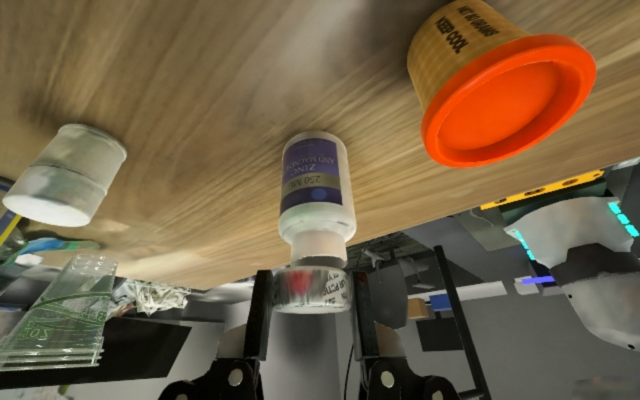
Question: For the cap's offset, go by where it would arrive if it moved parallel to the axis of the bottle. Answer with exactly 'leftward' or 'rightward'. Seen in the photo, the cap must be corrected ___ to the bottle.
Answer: rightward

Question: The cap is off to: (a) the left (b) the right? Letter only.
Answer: a

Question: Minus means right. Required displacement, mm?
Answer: -4.7 mm

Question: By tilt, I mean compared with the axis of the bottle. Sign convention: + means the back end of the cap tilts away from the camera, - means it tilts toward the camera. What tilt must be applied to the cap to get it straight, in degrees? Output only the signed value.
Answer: -4

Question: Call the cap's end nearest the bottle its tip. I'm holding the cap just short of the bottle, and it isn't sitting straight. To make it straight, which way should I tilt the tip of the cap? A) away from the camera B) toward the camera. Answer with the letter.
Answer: A
